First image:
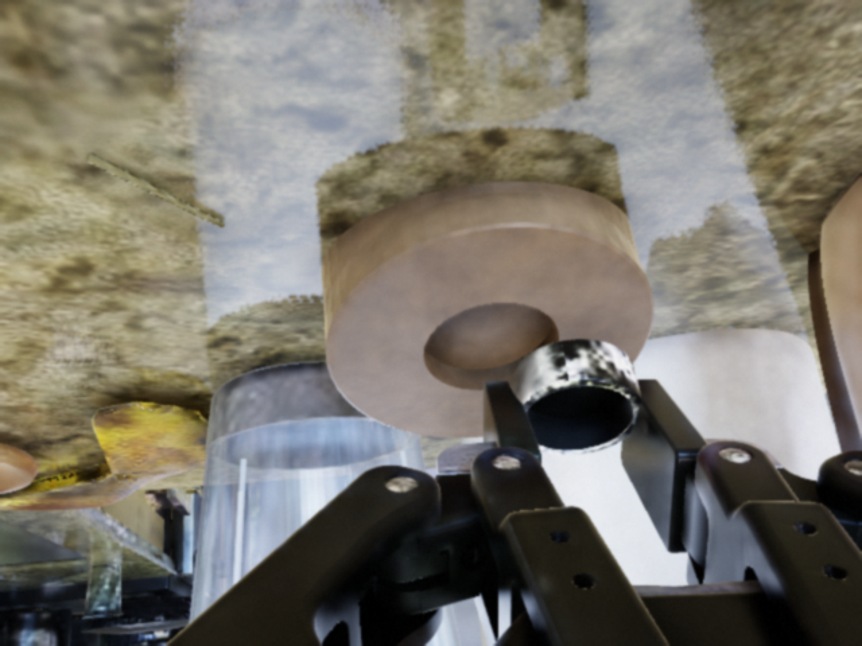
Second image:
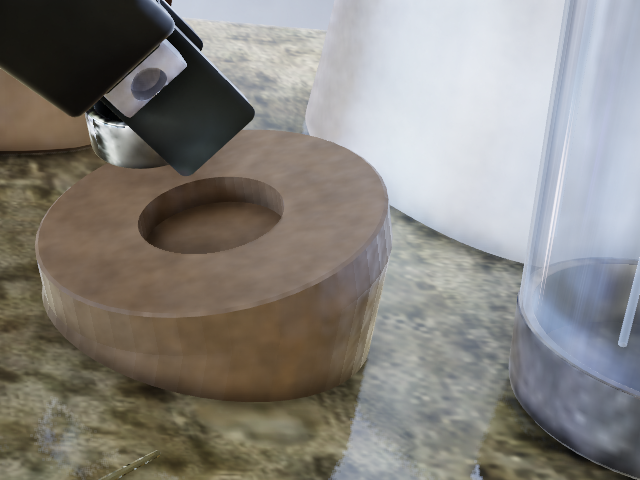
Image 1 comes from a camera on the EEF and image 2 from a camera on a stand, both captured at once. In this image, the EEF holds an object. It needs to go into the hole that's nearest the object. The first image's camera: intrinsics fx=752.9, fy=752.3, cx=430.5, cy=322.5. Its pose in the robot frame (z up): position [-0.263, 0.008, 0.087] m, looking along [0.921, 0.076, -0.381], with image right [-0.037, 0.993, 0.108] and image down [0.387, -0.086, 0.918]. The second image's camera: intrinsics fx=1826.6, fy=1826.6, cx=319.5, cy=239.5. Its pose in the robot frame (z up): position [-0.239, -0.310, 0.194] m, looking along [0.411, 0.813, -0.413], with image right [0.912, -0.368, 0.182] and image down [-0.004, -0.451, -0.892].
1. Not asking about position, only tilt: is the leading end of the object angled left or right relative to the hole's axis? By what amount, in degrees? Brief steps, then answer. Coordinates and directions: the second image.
Leading end at (153, 133)
10 mm back along its center line: (146, 96)
If it were straight, that would be at (145, 94)
The difference has a component of 0.0 px right
At about 4.5 px/mm, that's 0.0 / 4.5 = 0.0 mm
Its tail end leans asin(0.0 / 10) = 0° that way
Answer: 0°
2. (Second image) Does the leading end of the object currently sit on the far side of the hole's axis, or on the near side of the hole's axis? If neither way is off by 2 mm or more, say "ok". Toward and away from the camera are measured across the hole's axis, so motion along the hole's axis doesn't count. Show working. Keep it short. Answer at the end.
The second image: leading end at (153, 133), hole at (211, 214)
The first image: leading end at (570, 379), hole at (491, 349)
Let g be the gap along the axis, d the offset away from the second image's camera, and s the offset to the right in the second image
s ≈ -9.6 mm
In the second image it looks 20.1 mm out along the axis: 0.86 g + 0.5 d + 0.01 s = 20.1
In the first image it looks 15.9 mm across the axis (right is positive): 0.91 d - 0.41 s = 15.9
Solving: g = 15.8 mm, d = 13.1 mm
Answer: Far side
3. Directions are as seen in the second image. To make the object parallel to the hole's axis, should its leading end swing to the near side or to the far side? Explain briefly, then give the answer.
If it were straight, the object would be seen about 63° from end-on
It's seen about 57° from end-on
Its tail end leans 63 - 57 = 6° to the near side, so its leading end points to the far side
Answer: Near side
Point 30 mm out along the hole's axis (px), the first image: (514, 455)
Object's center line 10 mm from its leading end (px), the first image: (577, 415)
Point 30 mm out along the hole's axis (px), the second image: (190, 95)
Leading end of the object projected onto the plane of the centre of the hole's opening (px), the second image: (164, 193)
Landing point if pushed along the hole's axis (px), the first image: (555, 326)
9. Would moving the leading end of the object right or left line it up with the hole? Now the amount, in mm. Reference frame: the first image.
Left, 16.1 mm
